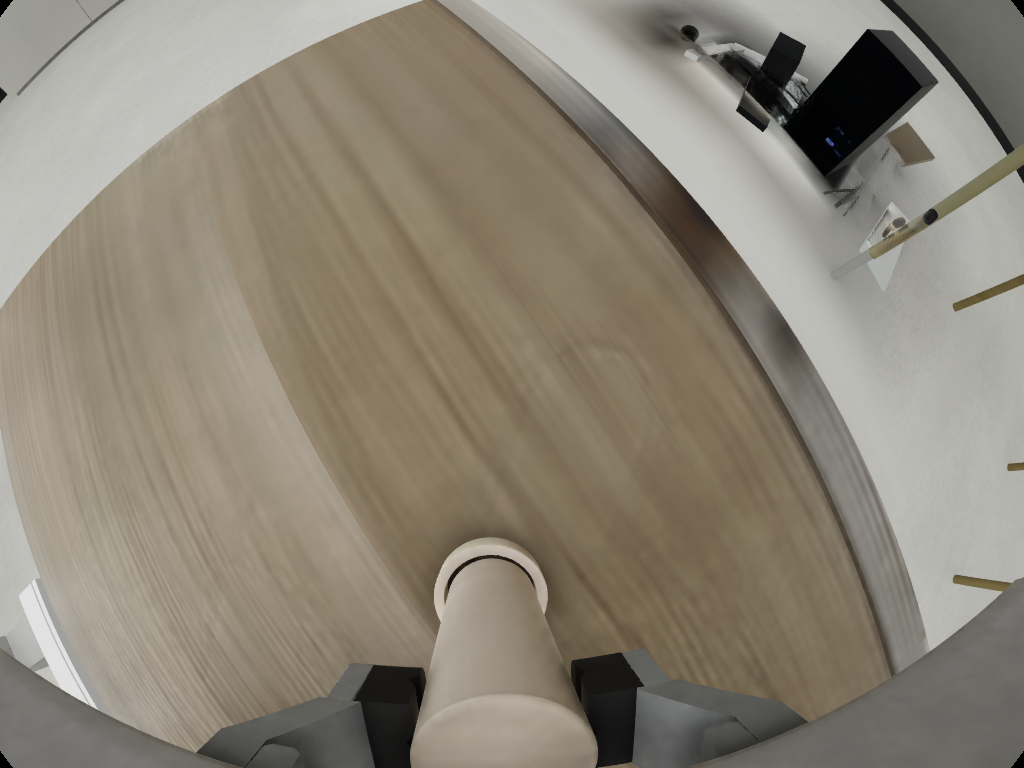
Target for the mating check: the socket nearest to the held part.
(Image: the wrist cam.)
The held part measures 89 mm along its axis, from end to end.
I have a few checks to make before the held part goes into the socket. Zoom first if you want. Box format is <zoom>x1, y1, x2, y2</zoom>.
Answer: <zoom>320, 458, 630, 768</zoom>
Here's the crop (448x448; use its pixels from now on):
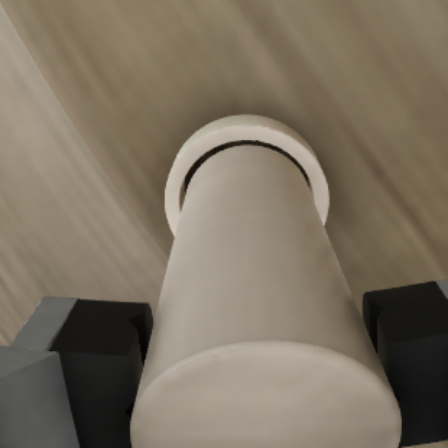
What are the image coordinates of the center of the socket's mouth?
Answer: (246, 203)
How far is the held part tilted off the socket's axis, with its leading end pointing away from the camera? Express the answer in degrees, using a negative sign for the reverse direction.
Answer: -0.8
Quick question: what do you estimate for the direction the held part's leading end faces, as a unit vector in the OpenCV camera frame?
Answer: [-0.06, 0.15, 0.99]
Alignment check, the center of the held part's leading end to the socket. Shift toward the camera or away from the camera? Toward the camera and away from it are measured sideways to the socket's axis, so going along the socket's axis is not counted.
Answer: away
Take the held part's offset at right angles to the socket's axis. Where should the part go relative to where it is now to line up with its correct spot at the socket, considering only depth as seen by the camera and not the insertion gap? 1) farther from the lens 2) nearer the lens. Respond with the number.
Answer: 1
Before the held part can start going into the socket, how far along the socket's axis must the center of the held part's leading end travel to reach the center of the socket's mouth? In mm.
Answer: 4.1 mm
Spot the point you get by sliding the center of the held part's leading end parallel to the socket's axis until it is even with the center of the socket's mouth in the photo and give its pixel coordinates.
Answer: (247, 197)
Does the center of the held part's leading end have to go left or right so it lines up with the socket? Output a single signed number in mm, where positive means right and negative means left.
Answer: -0.3
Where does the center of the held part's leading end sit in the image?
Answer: (247, 202)
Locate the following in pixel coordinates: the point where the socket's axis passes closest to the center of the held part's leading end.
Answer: (246, 209)
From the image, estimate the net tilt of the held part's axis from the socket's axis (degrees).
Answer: 0.8°
